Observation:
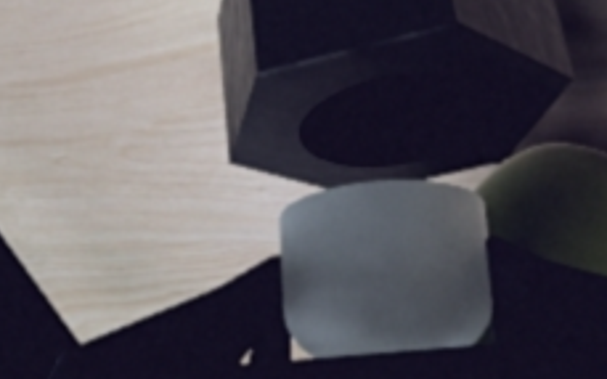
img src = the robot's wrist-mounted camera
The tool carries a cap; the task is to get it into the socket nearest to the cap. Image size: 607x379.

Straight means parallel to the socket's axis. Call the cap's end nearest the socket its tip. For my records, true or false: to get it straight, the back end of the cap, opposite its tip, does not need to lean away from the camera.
True
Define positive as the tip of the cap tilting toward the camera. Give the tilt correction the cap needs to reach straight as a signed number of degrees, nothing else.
-4
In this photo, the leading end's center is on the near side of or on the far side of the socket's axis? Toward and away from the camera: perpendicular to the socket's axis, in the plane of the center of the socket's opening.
near side
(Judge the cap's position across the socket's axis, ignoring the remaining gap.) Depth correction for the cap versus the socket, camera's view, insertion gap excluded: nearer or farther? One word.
farther
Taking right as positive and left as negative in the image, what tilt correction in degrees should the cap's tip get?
-5°
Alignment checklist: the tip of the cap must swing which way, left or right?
left
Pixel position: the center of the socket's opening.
(396, 124)
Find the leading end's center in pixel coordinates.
(381, 213)
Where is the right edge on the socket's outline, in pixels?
(493, 109)
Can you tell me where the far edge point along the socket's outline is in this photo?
(401, 164)
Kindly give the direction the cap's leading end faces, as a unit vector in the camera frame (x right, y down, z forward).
[-0.06, -0.93, 0.36]
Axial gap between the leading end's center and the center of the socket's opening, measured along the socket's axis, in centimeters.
2.42 cm
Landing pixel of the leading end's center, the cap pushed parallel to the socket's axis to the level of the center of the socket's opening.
(366, 113)
